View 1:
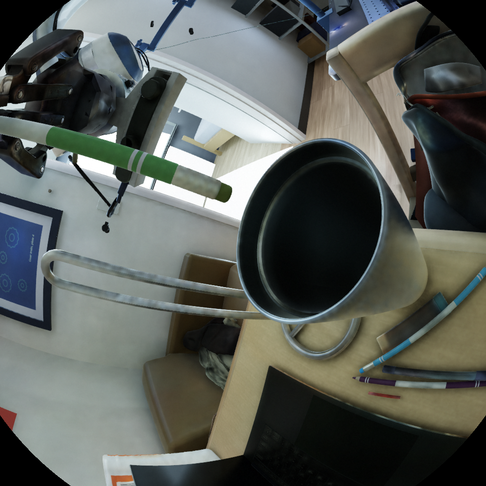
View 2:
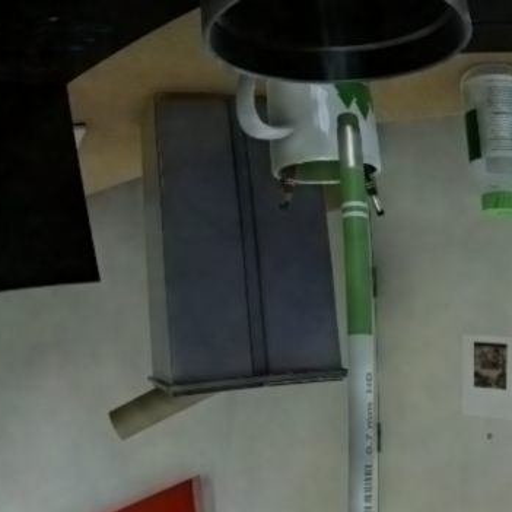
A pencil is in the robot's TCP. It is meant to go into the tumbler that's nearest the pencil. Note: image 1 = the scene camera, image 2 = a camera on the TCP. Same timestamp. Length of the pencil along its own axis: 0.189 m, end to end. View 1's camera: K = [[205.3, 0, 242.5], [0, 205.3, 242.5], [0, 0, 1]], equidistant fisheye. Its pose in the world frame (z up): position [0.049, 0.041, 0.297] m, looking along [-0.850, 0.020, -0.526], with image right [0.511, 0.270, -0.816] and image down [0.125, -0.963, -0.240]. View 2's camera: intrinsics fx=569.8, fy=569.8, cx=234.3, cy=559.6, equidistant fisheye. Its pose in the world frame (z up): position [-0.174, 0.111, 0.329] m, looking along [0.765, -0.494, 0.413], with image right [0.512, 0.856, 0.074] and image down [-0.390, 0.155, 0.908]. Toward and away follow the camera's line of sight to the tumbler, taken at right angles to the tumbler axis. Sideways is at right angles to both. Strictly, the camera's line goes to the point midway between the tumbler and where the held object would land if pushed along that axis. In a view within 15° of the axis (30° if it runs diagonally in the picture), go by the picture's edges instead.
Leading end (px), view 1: (229, 195)
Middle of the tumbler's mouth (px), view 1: (290, 222)
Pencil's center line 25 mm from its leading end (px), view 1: (158, 168)
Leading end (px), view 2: (347, 115)
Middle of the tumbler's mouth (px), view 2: (338, 38)
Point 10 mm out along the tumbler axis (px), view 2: (341, 65)
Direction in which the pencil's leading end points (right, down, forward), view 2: [-0.03, -0.96, -0.27]
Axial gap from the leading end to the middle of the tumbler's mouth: 28 mm
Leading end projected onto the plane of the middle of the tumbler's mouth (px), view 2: (338, 36)
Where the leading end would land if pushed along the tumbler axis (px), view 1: (288, 220)
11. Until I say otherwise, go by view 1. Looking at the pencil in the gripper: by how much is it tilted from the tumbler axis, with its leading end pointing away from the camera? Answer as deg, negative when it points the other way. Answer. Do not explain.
-9.1
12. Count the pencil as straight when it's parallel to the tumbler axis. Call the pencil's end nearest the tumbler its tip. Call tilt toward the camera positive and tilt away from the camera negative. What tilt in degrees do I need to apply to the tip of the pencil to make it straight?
-9.1°
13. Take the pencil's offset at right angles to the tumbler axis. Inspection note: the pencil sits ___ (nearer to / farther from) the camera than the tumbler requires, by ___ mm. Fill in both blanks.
Farther from, 2 mm
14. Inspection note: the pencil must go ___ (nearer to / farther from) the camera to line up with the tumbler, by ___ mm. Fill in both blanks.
Nearer to, 2 mm
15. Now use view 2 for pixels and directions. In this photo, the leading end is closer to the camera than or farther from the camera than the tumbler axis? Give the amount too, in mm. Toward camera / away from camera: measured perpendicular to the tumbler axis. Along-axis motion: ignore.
2 mm closer
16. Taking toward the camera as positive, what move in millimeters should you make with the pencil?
-2 mm
